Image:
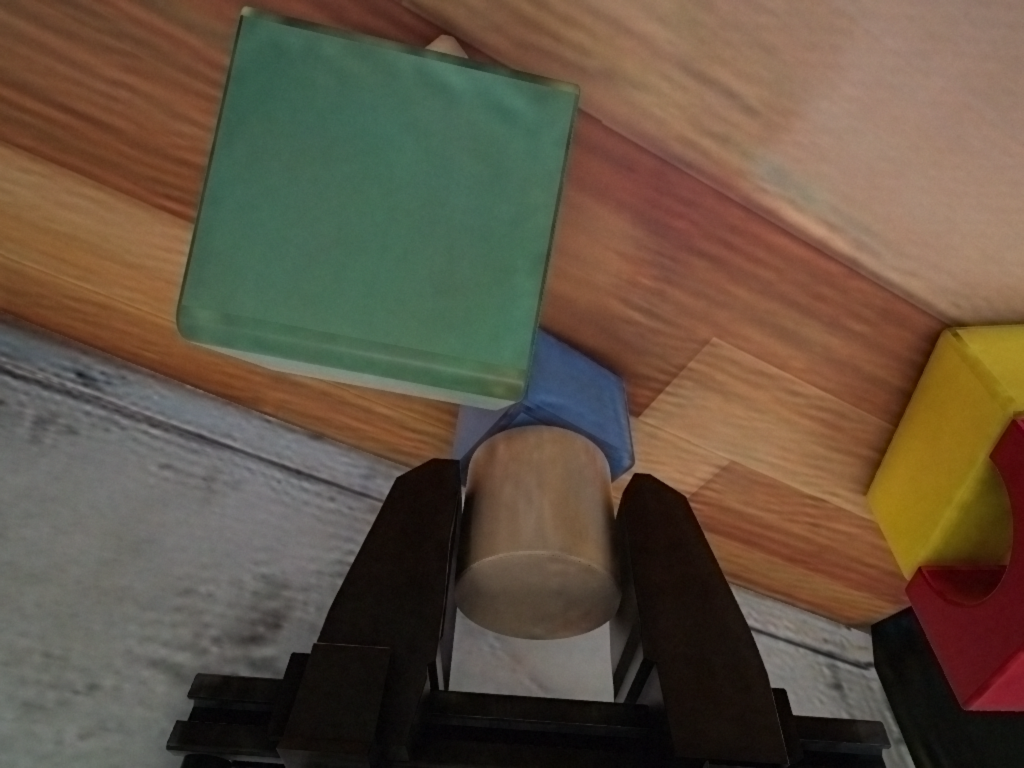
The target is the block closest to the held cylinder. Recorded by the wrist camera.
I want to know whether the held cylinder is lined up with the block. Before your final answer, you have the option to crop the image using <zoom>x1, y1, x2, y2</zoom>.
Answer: <zoom>330, 350, 690, 710</zoom>
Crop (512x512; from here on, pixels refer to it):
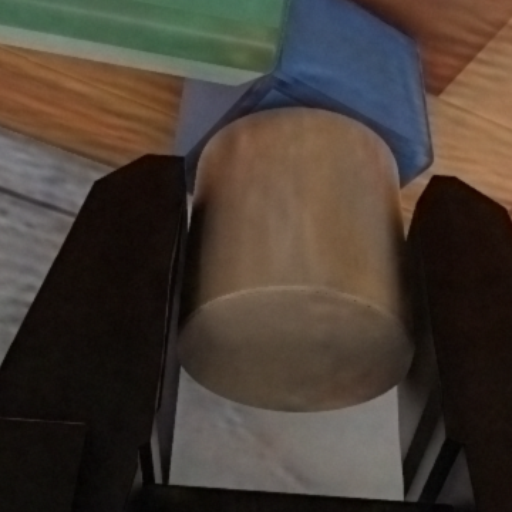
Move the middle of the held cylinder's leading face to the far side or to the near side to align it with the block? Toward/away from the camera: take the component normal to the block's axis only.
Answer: Far side
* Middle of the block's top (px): (298,175)
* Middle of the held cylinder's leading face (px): (297,175)
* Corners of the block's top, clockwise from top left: (267,75), (438,163), (322,257), (164,187)
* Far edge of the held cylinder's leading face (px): (295,236)
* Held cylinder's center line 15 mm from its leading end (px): (295,261)
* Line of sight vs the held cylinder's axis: 49 degrees
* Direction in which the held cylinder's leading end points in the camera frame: [0.05, -0.66, 0.75]
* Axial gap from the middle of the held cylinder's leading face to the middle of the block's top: 2 mm
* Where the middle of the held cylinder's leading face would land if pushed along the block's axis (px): (297,165)
